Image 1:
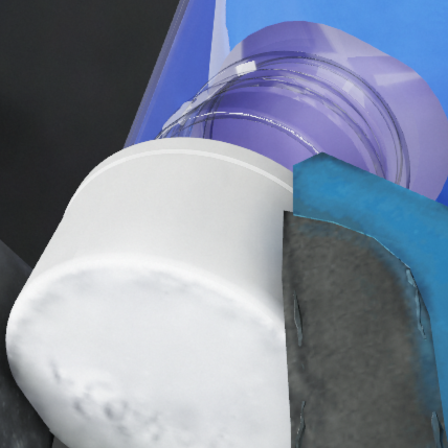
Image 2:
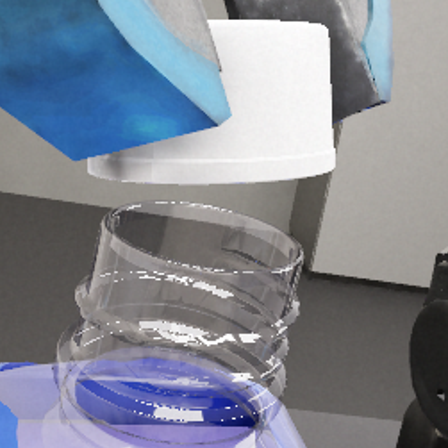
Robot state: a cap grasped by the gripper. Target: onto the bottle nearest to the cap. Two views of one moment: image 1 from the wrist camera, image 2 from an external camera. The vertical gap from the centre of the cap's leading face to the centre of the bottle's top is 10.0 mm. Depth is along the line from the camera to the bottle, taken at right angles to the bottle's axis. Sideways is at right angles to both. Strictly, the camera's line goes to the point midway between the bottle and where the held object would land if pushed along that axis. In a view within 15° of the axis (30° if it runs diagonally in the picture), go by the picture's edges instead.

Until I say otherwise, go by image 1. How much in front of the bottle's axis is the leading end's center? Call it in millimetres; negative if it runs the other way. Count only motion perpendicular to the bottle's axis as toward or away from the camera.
-2.7
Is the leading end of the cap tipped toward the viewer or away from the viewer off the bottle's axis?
toward
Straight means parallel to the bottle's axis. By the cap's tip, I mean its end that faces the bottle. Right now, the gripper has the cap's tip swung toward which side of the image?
Left
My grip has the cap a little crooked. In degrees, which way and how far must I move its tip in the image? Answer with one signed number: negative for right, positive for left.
-11°
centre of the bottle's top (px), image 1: [239, 218]
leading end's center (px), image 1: [208, 263]
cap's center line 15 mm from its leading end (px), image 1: [177, 340]
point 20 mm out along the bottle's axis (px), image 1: [189, 280]
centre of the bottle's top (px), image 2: [205, 231]
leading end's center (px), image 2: [212, 167]
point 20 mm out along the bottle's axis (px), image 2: [228, 113]
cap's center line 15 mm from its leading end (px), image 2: [211, 77]
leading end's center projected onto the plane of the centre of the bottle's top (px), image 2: [201, 225]
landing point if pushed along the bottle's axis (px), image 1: [232, 234]
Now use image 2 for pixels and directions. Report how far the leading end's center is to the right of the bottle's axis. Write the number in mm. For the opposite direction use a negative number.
-0.8
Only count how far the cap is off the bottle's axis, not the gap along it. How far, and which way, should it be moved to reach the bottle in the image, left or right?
0.8 mm right
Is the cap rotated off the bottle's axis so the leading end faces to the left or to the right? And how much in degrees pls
11° right
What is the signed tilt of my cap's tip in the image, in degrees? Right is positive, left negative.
11°
